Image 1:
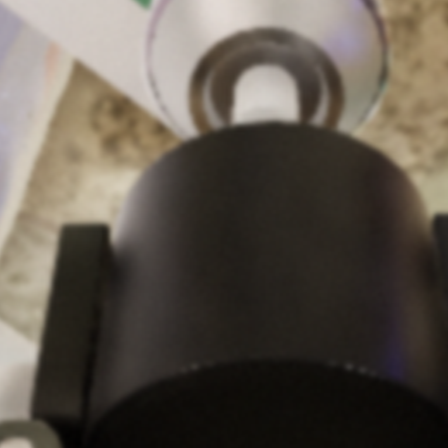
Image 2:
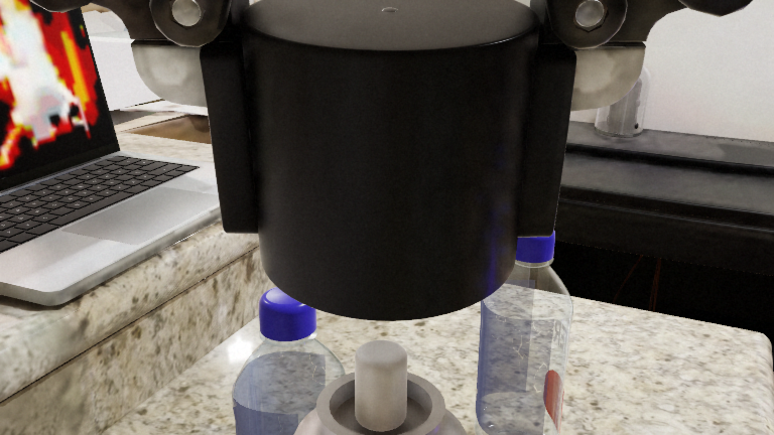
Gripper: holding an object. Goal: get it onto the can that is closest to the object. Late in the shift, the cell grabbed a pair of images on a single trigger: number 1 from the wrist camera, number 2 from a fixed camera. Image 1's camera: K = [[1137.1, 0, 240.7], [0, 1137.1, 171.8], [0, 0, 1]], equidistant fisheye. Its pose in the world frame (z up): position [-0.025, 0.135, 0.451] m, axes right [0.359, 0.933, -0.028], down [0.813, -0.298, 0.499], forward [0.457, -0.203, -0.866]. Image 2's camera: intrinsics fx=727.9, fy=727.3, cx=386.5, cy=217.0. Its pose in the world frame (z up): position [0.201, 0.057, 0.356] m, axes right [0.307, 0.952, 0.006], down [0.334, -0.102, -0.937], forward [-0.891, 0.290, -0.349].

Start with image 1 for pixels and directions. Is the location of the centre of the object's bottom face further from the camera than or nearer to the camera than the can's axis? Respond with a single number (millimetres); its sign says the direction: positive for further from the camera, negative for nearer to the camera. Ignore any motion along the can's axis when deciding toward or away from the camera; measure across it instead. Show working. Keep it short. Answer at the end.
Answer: Image 1: leading end at (273, 249), can at (265, 134)
Image 2: leading end at (388, 246), can at (380, 350)
Let g be the gap along the axis, d the offset away from image 1's camera, and s the offset to the right in image 1
s ≈ 1.7 mm
In image 1 it looks 18.6 mm out along the axis: 0.47 g + 0.88 d - 0.01 s = 18.6
In image 2 it looks 21.0 mm out along the axis: 0.86 g - 0.51 d - 0.03 s = 21.0
Solving: g = 28.1 mm, d = 6.1 mm
Answer: 6.1
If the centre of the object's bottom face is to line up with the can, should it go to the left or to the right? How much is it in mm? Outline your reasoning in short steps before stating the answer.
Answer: Leading end at (273, 249), can at (265, 134)
Gap along the axis ≈ 28.1 mm
Pushed straight on, it lands at (274, 163)
Its miss has a component of 9.6 px to the right
Scale that way ≈ 5.52 px/mm
Offset = 9.6 / 5.52 = 1.7 mm
Answer: 1.7 mm left
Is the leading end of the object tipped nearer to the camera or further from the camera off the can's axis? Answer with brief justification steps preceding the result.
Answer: Leading end at (273, 249)
30 mm back along its center line: (273, 391)
If it were straight, that would be at (272, 369)
The difference has a component of 23.2 px further from the camera
At about 5.38 px/mm, that's 23.2 / 5.38 = 4.3 mm
Its rear end leans asin(4.3 / 30) = 8° that way, so its leading end points nearer to the camera
Answer: nearer
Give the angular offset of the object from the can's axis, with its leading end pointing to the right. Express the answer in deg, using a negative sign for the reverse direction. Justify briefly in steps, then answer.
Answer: Leading end at (273, 249)
30 mm back along its center line: (273, 391)
If it were straight, that would be at (272, 369)
The difference has a component of 1.4 px to the right
At about 7.1 px/mm, that's 1.4 / 7.1 = 0.2 mm
Its rear end leans asin(0.2 / 30) = 0° that way
Answer: 0
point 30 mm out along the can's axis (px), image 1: (263, 224)
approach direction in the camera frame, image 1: [0.03, -0.50, 0.87]
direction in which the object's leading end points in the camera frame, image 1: [0.02, -0.62, 0.79]
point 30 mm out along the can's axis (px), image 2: (381, 226)
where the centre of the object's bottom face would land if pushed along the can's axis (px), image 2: (387, 365)
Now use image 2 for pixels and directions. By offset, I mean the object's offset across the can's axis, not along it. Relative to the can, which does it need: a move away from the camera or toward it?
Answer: away
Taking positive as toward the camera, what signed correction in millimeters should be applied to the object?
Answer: -6.2 mm
